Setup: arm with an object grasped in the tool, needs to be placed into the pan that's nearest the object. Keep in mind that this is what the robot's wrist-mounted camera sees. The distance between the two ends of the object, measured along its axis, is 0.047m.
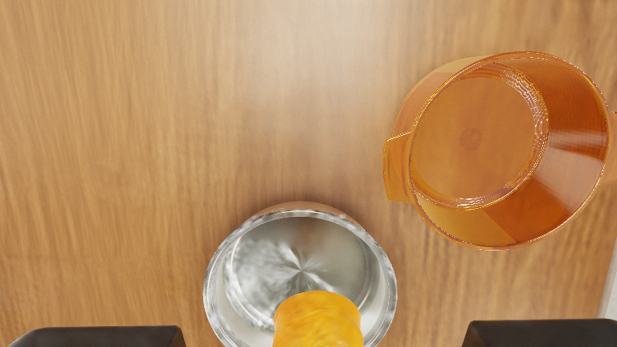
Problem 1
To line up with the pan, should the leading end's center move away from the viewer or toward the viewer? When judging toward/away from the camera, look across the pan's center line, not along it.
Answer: away

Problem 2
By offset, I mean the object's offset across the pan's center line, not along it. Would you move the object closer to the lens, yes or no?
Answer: No

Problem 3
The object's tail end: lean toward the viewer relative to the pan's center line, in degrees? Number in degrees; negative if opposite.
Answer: -14.5

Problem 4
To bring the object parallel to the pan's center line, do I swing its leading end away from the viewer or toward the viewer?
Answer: away

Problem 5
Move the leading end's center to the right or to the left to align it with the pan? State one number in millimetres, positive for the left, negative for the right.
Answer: 7.9

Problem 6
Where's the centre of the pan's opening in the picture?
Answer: (300, 300)

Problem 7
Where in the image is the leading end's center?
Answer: (317, 318)

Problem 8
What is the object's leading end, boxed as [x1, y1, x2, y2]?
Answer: [273, 289, 360, 345]

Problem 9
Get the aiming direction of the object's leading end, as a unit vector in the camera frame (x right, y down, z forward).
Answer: [0.00, -0.52, 0.85]

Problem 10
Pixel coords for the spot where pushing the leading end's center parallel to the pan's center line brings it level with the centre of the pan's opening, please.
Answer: (316, 290)

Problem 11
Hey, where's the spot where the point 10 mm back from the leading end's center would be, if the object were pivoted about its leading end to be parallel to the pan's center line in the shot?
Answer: (317, 334)
